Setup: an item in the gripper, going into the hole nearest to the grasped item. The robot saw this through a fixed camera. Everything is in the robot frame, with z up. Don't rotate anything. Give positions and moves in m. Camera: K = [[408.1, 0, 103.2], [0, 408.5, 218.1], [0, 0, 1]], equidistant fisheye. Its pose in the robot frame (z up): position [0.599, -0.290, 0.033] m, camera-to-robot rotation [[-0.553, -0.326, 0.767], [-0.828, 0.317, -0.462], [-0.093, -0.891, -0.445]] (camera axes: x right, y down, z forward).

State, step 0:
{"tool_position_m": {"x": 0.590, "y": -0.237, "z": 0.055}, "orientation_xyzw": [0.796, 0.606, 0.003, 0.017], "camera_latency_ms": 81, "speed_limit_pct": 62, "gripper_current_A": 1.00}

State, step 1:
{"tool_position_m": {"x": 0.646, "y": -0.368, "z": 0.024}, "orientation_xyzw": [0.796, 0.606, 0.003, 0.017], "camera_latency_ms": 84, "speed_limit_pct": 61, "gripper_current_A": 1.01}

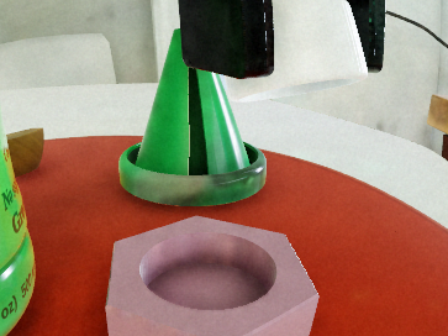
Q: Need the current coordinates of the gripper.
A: {"x": 0.646, "y": -0.368, "z": 0.024}
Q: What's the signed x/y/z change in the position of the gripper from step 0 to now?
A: {"x": 0.056, "y": -0.131, "z": -0.031}
